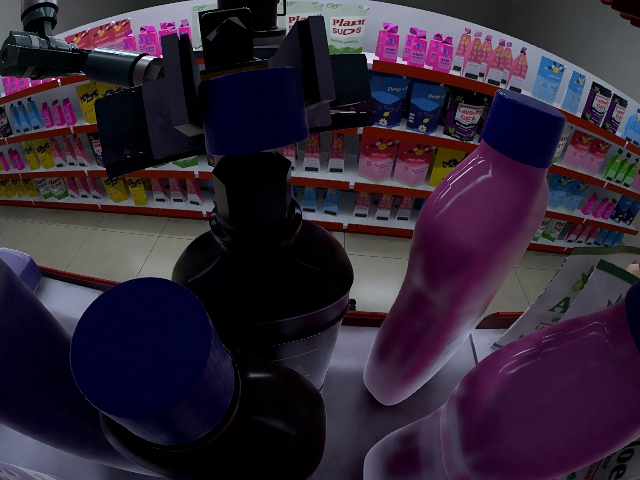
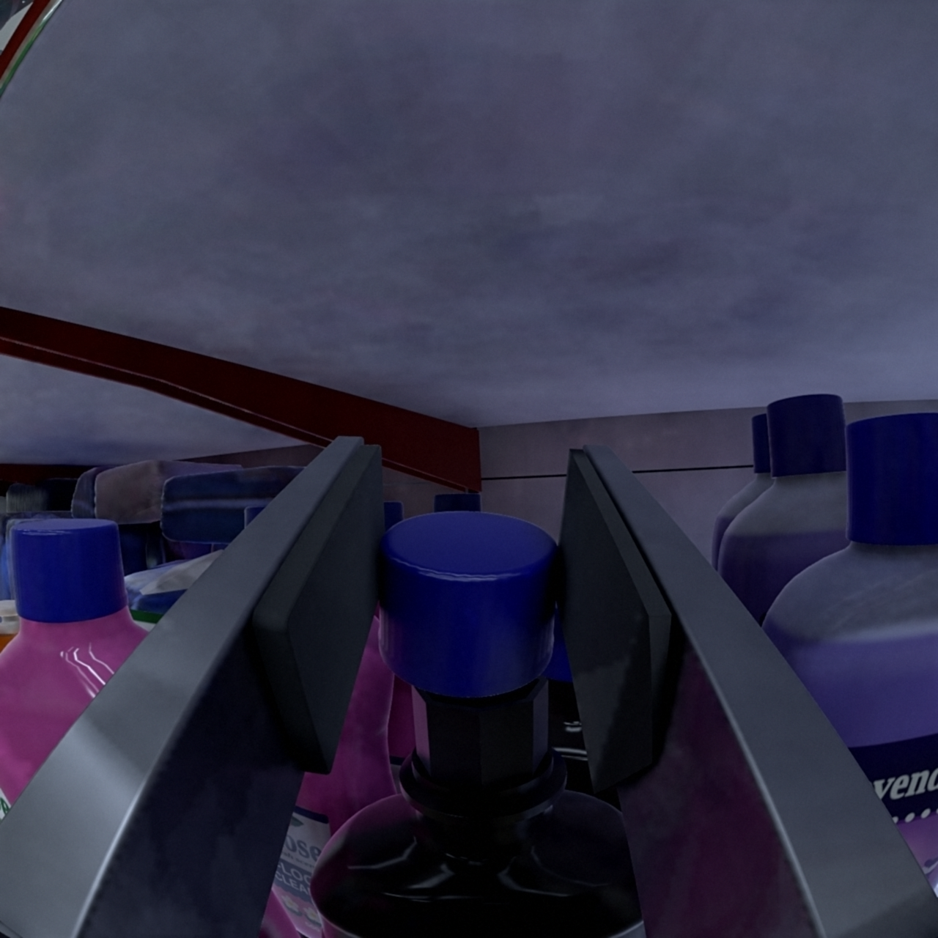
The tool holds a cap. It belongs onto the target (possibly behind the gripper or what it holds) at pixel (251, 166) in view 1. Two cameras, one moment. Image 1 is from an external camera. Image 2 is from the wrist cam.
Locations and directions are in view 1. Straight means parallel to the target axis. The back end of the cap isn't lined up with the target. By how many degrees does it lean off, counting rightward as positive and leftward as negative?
-6.1°

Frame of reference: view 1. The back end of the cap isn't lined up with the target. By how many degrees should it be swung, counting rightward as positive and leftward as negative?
+6.1°

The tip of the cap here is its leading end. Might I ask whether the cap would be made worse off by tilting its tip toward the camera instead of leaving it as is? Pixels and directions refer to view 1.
Yes

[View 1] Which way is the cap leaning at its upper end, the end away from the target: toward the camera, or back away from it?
Back away from it

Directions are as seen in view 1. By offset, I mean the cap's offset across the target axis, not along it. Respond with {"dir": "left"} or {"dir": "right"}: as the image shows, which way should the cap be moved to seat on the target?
{"dir": "left"}

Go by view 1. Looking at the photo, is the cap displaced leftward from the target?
No

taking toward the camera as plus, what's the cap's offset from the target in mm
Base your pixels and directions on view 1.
-1 mm

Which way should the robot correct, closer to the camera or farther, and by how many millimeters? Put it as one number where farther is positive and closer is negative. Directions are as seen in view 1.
-1 mm
